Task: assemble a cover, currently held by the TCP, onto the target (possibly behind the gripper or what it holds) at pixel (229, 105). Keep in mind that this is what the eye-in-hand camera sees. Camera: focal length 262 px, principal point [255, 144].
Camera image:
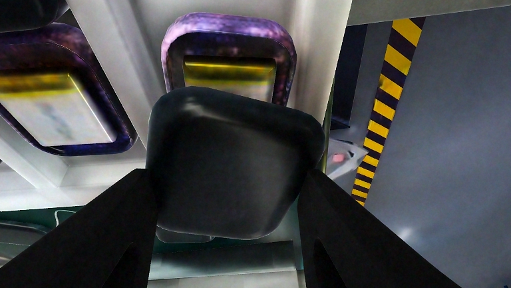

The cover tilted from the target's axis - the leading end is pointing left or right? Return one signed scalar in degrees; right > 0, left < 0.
0

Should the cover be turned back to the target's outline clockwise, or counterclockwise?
counterclockwise

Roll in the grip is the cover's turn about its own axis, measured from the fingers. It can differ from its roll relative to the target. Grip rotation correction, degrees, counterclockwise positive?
+14°

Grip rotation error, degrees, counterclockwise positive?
-14°

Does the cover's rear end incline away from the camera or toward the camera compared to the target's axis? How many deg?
Toward, 9 degrees

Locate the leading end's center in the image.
[227, 178]

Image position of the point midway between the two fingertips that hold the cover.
[229, 186]

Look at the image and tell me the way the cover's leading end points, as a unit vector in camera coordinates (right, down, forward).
[-0.06, -0.63, 0.77]

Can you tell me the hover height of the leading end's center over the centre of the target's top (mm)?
27.7 mm

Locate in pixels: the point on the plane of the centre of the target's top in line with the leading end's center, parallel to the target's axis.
[229, 105]
